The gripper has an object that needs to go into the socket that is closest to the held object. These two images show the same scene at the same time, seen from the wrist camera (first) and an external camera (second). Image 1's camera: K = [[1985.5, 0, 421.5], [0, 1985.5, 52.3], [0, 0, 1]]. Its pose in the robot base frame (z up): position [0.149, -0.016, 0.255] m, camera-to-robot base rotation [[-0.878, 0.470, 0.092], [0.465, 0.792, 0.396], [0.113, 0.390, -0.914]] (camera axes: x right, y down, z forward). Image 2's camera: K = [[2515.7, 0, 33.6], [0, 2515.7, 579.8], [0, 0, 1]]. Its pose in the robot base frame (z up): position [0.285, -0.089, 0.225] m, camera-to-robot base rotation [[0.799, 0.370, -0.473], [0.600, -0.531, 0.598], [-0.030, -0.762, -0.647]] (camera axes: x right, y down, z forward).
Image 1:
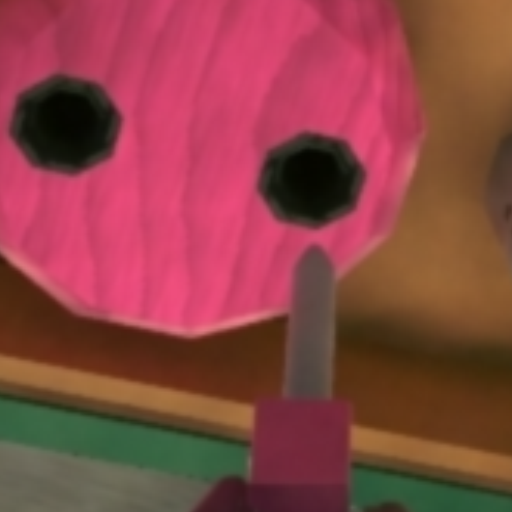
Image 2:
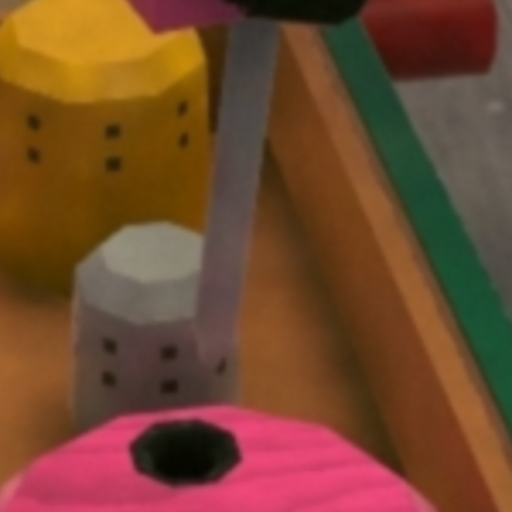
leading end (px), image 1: (315, 249)
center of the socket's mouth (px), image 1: (311, 181)
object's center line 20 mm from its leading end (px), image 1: (308, 376)
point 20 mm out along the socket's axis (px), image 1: (326, 284)
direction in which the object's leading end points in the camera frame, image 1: [-0.02, -0.44, 0.90]
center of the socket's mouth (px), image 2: (185, 452)
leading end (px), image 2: (210, 363)
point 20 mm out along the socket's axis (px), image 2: (186, 270)
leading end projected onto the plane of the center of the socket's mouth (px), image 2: (208, 447)
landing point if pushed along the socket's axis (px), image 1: (308, 202)

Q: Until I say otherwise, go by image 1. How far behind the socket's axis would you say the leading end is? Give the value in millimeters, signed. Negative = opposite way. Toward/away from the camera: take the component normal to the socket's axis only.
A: 2.3

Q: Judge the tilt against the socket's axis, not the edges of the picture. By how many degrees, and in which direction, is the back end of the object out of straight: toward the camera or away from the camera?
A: 2°, away from the camera

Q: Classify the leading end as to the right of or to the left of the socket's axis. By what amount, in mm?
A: 0.6 mm left

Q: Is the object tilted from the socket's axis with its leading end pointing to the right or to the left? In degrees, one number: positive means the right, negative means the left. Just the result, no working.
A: 6

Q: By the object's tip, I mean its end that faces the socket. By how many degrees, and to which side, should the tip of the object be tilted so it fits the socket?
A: 6° to the left

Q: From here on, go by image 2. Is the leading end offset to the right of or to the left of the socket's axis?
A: right

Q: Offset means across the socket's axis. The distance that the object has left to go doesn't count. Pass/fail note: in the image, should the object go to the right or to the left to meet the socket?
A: To the left
